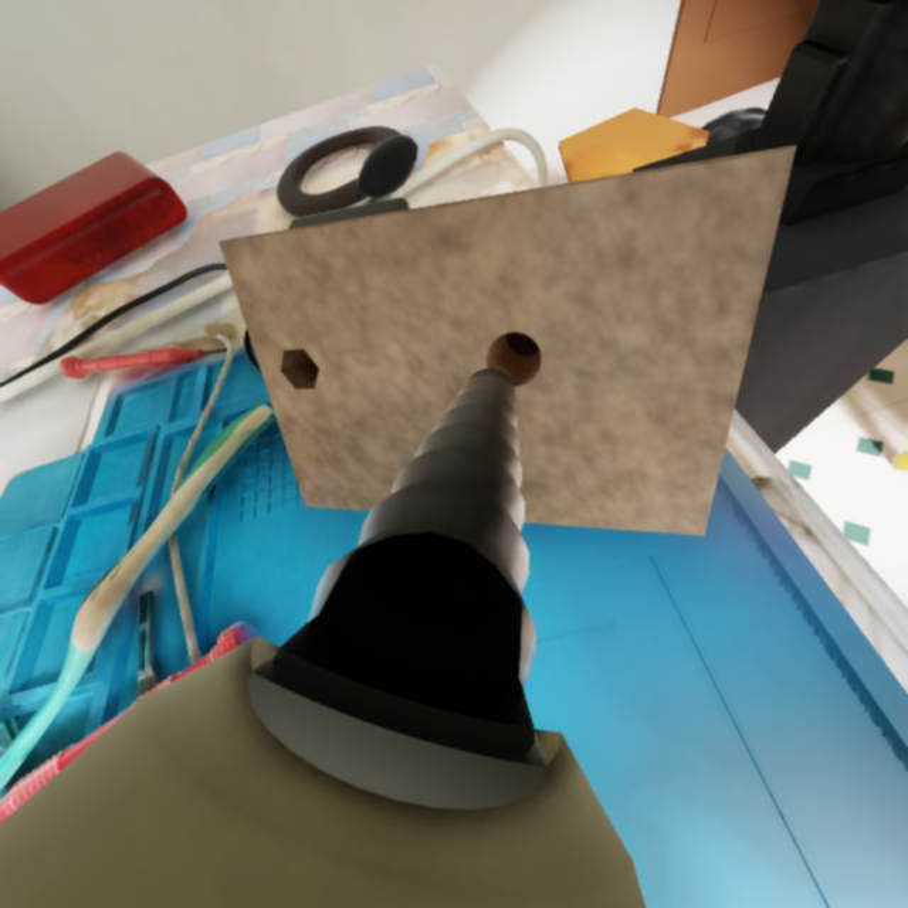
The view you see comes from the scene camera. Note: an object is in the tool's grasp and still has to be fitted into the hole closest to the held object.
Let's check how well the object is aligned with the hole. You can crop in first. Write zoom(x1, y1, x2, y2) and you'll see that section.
zoom(370, 260, 660, 550)
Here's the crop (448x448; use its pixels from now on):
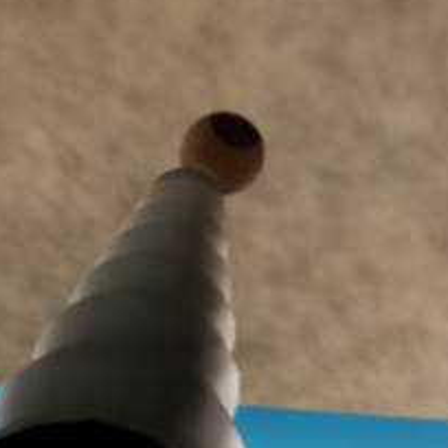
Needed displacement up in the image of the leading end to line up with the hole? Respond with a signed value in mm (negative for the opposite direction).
-4
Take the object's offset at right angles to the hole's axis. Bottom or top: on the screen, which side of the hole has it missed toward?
top
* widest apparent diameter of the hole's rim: 85 px
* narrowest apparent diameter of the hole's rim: 83 px
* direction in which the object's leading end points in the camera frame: [0.18, -0.49, 0.85]
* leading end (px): (184, 205)
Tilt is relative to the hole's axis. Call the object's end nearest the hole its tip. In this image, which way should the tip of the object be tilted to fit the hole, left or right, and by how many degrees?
Right, 4.4 degrees
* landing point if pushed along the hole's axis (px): (229, 127)
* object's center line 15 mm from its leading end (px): (160, 290)
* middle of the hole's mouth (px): (221, 155)
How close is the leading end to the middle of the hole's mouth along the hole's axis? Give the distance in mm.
Can't tell exactly from nearly end-on: about 30 to 41 mm. A side view would help.
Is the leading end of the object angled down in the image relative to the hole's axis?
no
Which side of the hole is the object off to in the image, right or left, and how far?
Right, 1 mm
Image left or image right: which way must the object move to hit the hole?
Image left
